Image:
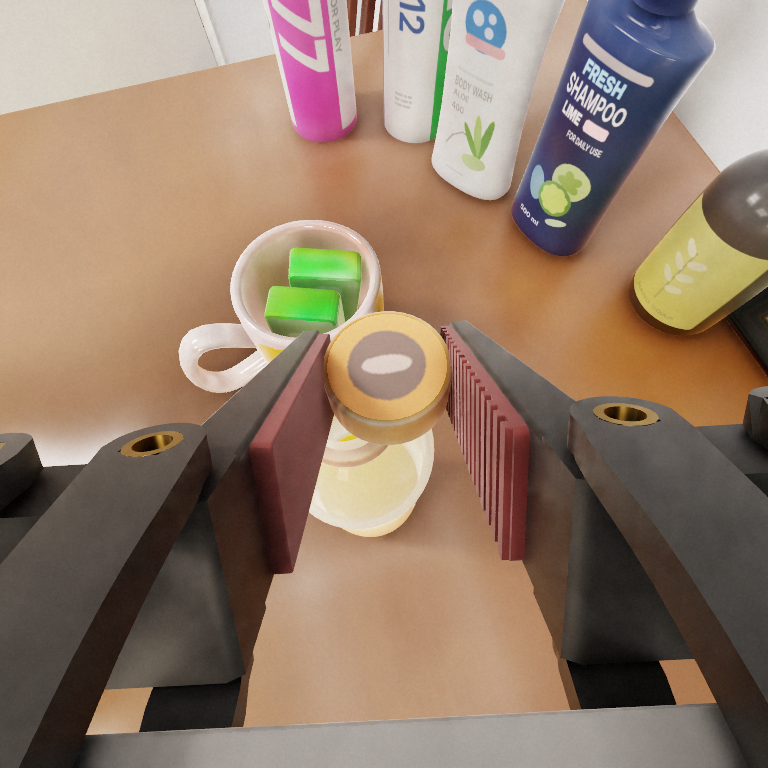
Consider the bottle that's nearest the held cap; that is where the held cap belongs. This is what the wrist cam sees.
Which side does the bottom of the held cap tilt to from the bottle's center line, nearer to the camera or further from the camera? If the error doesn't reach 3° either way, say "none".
nearer
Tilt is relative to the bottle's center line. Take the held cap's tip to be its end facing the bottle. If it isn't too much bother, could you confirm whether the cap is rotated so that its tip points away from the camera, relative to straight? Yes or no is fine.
No
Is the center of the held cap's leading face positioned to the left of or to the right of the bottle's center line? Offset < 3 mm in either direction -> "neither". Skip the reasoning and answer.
right
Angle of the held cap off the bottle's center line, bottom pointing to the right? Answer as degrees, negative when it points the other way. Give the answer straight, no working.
+1
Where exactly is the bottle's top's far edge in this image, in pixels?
(337, 364)
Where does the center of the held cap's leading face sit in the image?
(388, 387)
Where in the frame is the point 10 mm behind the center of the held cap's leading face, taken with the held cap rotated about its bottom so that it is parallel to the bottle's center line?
(388, 373)
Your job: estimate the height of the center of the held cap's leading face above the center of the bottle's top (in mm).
25.8 mm
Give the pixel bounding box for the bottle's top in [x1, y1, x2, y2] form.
[294, 364, 396, 461]
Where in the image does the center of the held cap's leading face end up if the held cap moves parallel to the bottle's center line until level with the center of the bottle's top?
(389, 415)
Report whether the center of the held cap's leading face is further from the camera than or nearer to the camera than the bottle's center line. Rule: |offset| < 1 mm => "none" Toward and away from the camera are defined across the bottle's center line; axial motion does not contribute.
nearer
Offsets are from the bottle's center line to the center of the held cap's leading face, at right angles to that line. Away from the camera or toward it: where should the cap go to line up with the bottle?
Away from it
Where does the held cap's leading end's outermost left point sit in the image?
(329, 398)
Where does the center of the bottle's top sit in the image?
(345, 410)
